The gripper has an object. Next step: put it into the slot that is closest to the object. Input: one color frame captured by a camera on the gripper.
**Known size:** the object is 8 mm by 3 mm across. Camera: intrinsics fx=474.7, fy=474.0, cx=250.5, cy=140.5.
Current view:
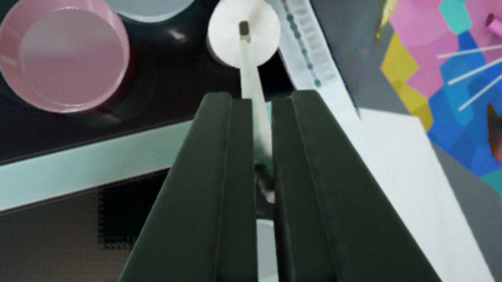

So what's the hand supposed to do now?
Twist the object 24 deg clockwise, as seen from its rear end. Shift the object 3.4 mm toward the top of the picture. Then slide it straight in.

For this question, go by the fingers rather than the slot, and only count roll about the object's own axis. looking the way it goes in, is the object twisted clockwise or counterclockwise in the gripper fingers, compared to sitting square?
counterclockwise

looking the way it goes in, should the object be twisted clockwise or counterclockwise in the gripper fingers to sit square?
clockwise

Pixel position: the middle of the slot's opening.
(244,32)

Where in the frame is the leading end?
(246,50)

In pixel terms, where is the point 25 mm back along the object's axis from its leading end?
(248,64)

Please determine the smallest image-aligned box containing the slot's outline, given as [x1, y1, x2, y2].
[238, 20, 250, 44]

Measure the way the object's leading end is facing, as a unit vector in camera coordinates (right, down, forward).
[-0.03, -0.35, 0.93]

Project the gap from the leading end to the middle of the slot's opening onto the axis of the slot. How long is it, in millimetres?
Hard to tell when looking along the axis: roughly 21 to 42 mm. A look from the side would help.

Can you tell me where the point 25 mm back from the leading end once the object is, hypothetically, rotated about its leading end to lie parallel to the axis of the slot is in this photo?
(248,62)

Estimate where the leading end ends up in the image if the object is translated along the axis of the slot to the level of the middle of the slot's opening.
(245,41)

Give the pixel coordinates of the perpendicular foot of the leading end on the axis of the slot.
(246,40)
